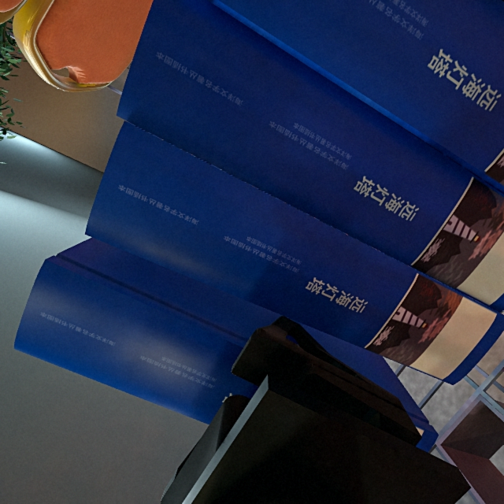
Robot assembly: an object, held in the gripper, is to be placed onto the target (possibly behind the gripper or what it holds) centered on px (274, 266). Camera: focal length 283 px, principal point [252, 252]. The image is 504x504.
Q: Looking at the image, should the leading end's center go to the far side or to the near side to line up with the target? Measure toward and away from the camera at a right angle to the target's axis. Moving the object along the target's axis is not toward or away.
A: Far side
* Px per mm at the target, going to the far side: 0.3
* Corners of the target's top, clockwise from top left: [83, 234], [161, 191], [347, 278], [454, 386]
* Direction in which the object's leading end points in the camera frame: [0.47, -0.84, -0.25]
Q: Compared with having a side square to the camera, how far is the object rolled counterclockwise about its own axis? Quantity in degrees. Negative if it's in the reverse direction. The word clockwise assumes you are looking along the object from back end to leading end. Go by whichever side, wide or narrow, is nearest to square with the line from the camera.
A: -15
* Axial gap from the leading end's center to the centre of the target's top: 18.4 mm
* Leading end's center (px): [259, 290]
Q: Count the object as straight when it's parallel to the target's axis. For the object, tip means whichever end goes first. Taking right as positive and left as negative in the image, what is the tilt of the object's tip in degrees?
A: 2°
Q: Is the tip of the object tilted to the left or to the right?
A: The tip is tilted to the right.
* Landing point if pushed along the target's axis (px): [270, 269]
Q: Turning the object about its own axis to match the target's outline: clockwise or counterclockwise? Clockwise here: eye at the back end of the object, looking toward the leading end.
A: Clockwise
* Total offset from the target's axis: 11.9 mm
